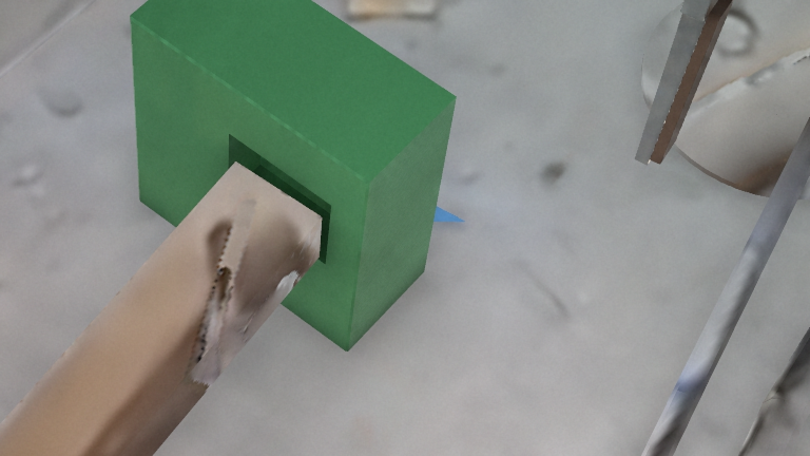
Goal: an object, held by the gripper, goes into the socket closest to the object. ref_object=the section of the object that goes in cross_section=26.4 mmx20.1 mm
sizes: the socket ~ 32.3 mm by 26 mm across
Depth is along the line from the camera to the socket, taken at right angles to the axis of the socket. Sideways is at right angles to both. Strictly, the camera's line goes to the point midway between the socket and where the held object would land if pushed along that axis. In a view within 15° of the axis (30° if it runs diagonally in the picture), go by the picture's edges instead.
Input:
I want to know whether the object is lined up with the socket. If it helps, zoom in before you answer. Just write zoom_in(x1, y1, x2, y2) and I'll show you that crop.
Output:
zoom_in(0, 6, 450, 456)
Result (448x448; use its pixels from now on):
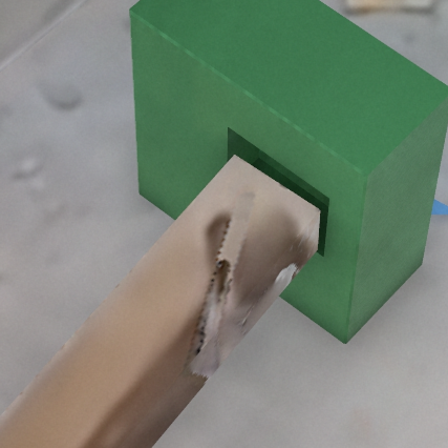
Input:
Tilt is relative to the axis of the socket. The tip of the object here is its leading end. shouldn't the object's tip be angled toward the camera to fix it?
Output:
no
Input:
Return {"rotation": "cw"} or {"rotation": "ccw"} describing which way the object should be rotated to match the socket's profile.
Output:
{"rotation": "ccw"}
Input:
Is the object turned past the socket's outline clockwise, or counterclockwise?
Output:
clockwise
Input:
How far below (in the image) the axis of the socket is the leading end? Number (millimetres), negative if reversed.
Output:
+1.8
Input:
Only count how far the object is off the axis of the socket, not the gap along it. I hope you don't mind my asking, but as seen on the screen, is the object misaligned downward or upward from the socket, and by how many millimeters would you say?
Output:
Downward, 1.8 mm
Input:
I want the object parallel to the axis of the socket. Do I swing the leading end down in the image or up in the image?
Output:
Down
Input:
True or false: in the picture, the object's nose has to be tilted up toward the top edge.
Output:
False
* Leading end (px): (277, 201)
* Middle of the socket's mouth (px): (276, 192)
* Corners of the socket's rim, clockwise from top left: (227, 126), (329, 198), (323, 257), (226, 187)
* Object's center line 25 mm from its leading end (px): (213, 271)
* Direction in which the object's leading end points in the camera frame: [0.59, -0.68, 0.43]
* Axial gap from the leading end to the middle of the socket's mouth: 1.1 mm
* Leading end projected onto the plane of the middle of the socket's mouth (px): (280, 198)
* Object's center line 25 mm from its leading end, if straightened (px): (211, 265)
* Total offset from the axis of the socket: 1.9 mm
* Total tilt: 5°
